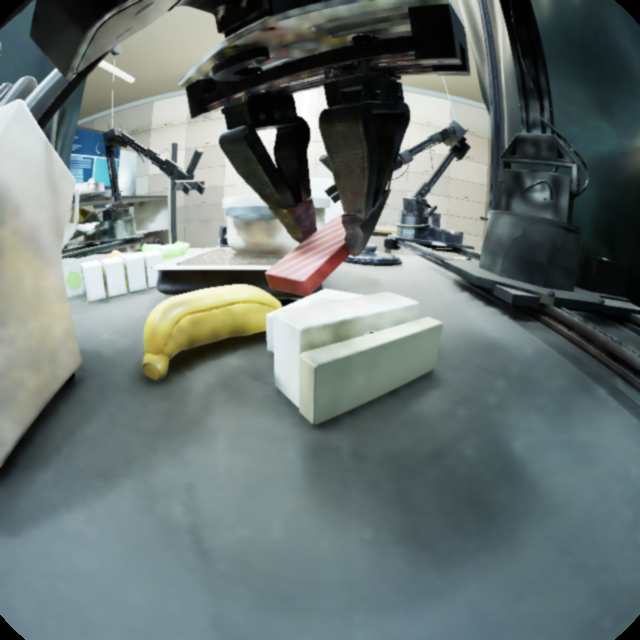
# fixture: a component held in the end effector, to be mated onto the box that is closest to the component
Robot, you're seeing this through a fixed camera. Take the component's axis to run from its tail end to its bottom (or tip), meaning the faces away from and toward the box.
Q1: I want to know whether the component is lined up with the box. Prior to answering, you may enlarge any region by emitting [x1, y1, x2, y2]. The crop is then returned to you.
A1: [250, 180, 400, 330]
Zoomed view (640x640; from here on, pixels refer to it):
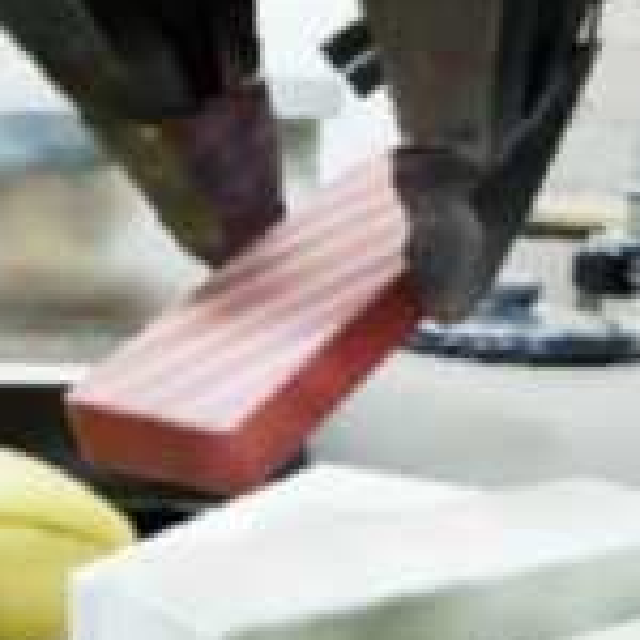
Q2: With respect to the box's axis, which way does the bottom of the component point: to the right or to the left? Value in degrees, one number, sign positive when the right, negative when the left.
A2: 12
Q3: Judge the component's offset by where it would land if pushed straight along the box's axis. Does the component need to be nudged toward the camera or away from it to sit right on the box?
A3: Away from it
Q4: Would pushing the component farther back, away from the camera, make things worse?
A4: No
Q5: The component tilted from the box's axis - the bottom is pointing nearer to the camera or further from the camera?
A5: further
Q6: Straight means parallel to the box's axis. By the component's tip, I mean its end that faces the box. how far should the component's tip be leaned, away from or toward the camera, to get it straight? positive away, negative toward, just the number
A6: -21°
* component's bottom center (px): (333, 319)
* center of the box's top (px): (320, 522)
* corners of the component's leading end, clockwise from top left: (79, 461), (391, 195), (537, 211), (246, 503)
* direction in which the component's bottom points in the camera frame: [0.18, 0.75, 0.64]
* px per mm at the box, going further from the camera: 2.1
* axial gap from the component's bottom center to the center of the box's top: 29 mm
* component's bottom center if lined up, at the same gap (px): (329, 316)
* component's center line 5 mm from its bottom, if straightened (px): (334, 282)
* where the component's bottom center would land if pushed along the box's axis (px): (323, 529)
